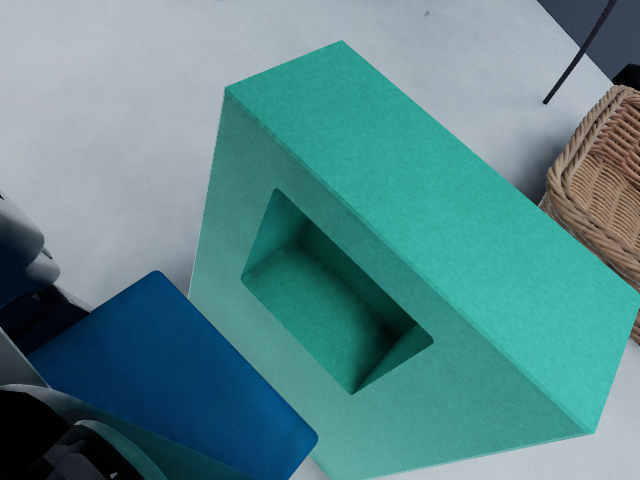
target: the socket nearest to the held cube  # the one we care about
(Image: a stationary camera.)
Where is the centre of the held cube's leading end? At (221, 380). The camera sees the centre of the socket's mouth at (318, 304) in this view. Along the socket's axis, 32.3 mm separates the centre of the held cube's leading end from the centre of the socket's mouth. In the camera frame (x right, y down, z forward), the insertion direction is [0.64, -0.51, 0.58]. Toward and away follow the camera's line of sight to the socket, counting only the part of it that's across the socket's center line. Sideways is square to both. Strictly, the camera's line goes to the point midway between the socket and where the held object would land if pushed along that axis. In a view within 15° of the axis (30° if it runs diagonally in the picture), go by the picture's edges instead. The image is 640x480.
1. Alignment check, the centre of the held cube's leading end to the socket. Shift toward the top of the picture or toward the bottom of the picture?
Down
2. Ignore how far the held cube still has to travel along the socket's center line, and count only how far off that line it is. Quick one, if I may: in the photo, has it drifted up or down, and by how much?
Up, 2.5 mm
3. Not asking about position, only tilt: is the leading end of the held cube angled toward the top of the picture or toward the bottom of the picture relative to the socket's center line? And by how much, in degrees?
1° up
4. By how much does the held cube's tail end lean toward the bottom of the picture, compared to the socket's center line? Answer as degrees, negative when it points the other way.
1
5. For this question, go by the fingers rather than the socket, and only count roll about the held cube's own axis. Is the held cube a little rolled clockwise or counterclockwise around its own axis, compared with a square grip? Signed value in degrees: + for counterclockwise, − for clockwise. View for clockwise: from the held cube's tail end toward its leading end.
0
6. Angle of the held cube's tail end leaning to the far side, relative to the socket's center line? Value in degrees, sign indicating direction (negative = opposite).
-1
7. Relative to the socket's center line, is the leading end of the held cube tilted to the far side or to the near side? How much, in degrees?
1° to the far side
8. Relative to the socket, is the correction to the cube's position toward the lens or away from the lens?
Toward the lens
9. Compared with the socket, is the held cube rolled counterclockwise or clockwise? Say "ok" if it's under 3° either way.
ok
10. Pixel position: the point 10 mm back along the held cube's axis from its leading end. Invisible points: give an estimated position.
(189, 410)
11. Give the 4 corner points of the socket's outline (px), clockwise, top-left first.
(275, 185), (436, 341), (350, 396), (239, 280)
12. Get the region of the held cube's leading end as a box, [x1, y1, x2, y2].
[155, 264, 323, 468]
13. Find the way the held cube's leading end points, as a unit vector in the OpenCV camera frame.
[0.62, -0.51, 0.59]
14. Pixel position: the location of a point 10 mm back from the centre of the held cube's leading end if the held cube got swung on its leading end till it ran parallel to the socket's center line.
(189, 409)
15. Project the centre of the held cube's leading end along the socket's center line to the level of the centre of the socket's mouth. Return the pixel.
(305, 304)
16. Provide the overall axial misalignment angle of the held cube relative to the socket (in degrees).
1
